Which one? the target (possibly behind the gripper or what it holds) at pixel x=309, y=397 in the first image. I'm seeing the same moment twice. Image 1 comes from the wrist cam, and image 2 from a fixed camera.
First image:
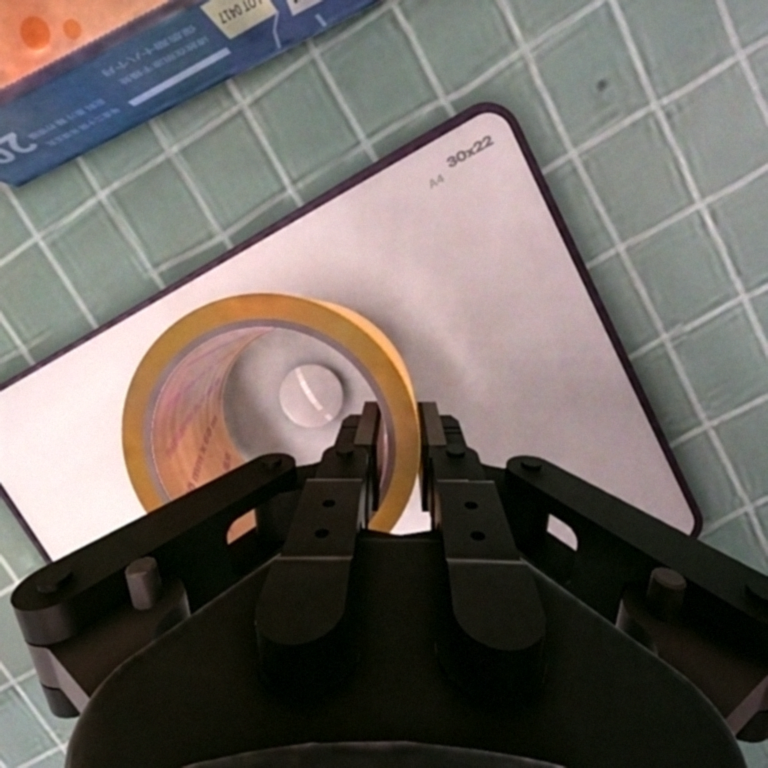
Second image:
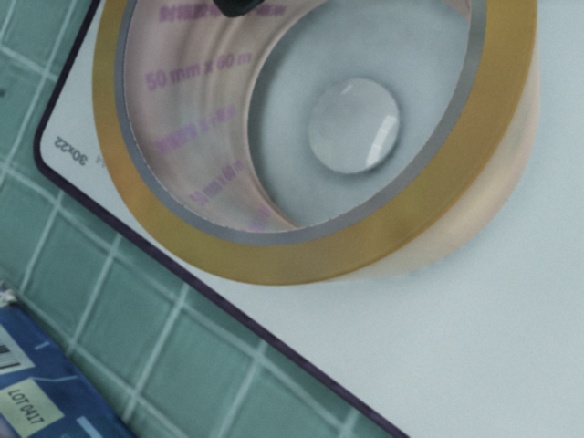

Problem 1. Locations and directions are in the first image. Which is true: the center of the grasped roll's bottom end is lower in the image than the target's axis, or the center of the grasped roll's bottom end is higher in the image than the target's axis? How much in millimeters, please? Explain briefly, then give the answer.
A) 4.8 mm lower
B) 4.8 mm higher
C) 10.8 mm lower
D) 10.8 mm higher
Leading end at [306, 409], target at [309, 397]
Gap along the axis ≈ 2.7 mm
Pushed straight on, it lands at [307, 408]
Its miss has a component of 10.6 px toward the bottom of the picture
Scale that way ≈ 2.21 px/mm
Offset = 10.6 / 2.21 = 4.8 mm
So: A

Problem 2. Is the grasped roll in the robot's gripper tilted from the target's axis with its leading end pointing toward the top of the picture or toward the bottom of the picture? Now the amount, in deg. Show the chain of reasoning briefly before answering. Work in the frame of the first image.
Leading end at [306, 409]
50 mm back along its center line: [274, 441]
If it were straight, that would be at [274, 440]
The difference has a component of 1.6 px toward the bottom of the picture
At about 2.97 px/mm, that's 1.6 / 2.97 = 0.5 mm
Its rear end leans asin(0.5 / 50) = 1° that way, so its leading end points toward the top of the picture
So: 1° up

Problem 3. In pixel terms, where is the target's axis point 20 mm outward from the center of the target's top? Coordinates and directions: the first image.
[299, 406]

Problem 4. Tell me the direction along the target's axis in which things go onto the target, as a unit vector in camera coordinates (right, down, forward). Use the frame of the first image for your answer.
[0.04, -0.15, 0.99]

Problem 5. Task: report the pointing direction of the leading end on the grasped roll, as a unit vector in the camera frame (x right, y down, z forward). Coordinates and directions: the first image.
[0.04, -0.16, 0.99]

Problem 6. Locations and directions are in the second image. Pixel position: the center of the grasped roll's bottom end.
[360, 113]

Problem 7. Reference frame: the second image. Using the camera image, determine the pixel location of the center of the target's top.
[348, 123]

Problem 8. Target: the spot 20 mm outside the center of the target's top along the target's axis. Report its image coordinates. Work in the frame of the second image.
[322, 106]

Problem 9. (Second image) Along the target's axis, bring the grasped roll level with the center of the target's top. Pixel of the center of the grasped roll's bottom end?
[362, 116]
